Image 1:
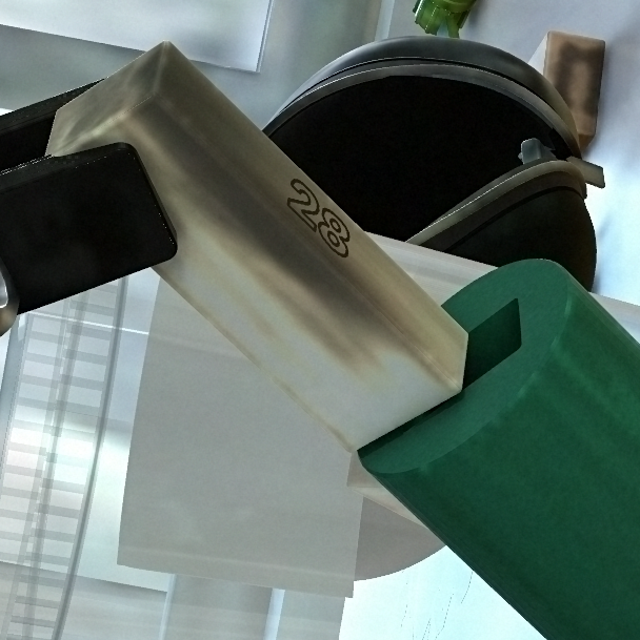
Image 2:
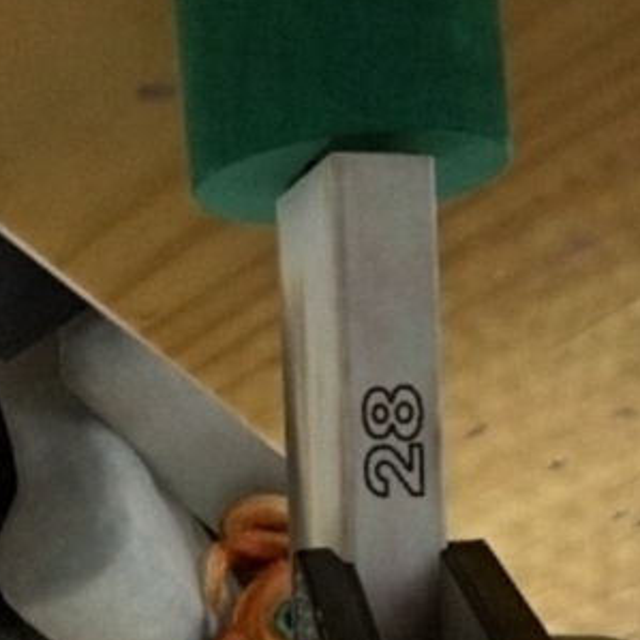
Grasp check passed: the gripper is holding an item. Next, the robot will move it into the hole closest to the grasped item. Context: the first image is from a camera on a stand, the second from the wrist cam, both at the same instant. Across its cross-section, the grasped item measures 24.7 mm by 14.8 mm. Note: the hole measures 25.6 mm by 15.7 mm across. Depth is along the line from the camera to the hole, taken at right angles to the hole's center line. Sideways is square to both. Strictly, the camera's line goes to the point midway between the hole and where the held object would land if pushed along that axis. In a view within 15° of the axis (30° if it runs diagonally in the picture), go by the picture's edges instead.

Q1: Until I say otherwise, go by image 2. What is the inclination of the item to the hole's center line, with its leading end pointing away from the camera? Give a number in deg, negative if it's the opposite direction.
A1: -1
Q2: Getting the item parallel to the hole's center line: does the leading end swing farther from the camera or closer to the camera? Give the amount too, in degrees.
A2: farther, 1°
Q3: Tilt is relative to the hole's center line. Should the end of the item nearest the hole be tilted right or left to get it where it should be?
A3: left
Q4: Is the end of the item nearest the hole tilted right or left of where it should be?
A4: right
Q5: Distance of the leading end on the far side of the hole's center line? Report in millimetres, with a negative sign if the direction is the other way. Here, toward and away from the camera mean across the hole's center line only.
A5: -9.6
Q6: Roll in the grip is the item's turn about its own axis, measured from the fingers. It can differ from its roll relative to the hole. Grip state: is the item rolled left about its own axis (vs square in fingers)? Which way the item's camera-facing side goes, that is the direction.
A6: no
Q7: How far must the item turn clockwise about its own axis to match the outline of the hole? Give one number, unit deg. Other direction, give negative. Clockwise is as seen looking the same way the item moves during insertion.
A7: -11
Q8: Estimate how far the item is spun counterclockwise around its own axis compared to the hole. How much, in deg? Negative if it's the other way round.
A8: -11
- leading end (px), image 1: [410, 395]
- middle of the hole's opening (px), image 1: [460, 364]
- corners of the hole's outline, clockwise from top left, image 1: [401, 382], [518, 296], [522, 346], [402, 433]
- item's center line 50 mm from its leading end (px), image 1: [210, 203]
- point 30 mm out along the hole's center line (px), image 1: [340, 247]
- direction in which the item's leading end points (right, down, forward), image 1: [0.65, 0.61, 0.45]
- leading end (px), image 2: [350, 177]
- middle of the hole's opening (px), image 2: [349, 183]
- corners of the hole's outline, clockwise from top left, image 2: [308, 160], [421, 151], [384, 202], [286, 210]
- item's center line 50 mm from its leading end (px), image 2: [363, 536]
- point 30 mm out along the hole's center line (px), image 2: [367, 387]
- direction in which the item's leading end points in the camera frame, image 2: [-0.04, -1.00, -0.04]
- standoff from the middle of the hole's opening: 1.8 mm
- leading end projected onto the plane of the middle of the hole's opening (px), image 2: [349, 164]
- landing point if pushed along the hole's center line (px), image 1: [417, 402]
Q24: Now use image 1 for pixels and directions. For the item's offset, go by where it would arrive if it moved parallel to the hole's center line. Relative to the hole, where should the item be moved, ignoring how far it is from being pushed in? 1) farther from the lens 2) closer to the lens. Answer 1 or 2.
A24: 2
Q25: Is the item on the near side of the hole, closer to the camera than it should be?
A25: No
